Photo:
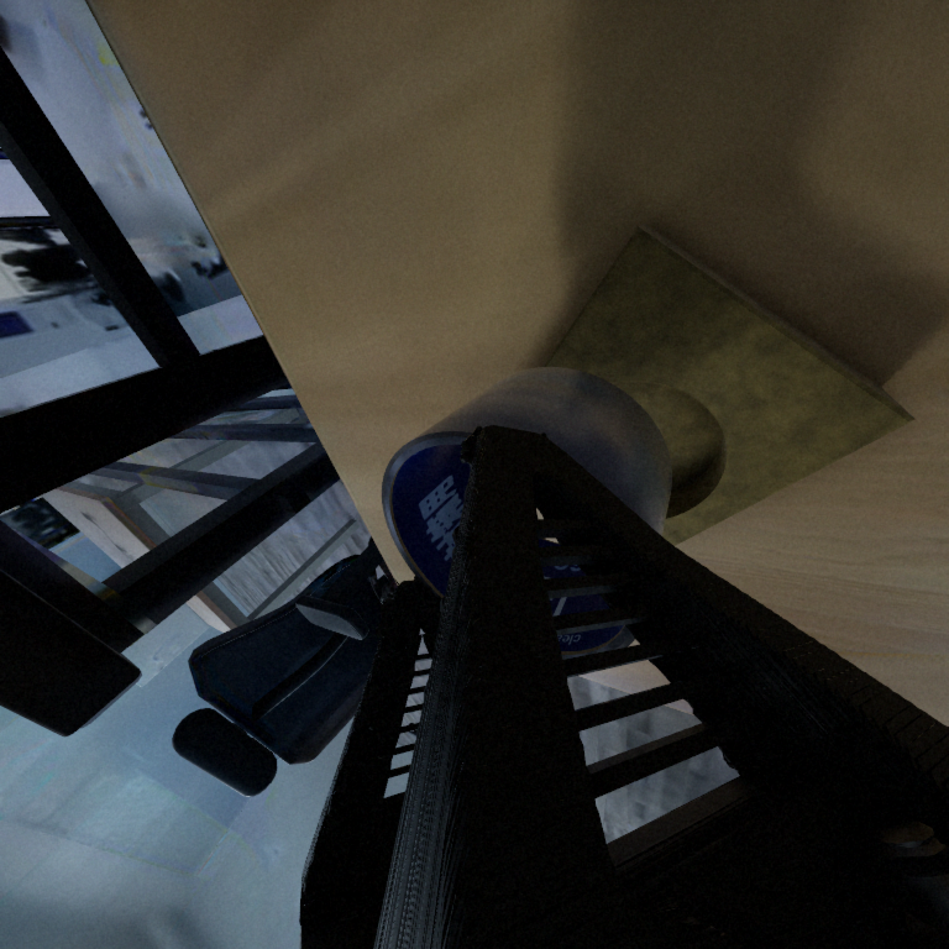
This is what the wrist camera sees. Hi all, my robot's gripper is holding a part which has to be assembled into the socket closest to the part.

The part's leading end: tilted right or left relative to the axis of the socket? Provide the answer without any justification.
right
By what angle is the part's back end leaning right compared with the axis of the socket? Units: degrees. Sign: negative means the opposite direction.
-5.0
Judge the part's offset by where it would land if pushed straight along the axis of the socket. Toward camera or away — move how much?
17.6 mm away from the camera.
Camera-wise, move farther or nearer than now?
Farther
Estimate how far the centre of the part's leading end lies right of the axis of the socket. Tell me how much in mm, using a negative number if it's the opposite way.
-27.8
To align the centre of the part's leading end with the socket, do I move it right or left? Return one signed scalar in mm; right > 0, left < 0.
27.8
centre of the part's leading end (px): [552, 471]
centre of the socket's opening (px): [625, 459]
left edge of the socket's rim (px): [546, 436]
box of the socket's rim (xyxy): [545, 380, 727, 521]
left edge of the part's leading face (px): [465, 438]
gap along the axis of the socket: 51.3 mm
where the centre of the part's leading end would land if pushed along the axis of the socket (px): [580, 415]
